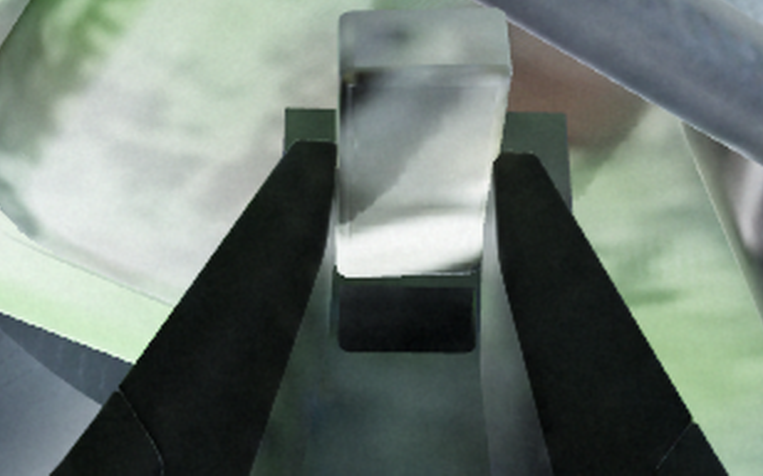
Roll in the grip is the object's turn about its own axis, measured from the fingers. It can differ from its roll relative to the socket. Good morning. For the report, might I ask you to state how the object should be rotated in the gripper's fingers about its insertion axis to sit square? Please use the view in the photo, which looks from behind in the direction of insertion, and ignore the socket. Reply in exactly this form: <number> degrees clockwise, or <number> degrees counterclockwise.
6 degrees clockwise
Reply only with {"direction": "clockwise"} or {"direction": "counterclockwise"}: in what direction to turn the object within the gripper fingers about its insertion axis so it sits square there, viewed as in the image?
{"direction": "clockwise"}
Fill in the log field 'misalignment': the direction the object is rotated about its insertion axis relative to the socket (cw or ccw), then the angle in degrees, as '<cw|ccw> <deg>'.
ccw 3
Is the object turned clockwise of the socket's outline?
No.
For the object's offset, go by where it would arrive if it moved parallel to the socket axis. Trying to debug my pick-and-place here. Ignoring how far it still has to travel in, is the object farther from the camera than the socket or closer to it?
Closer
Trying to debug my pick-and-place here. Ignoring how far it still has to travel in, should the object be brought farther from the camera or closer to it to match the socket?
Farther
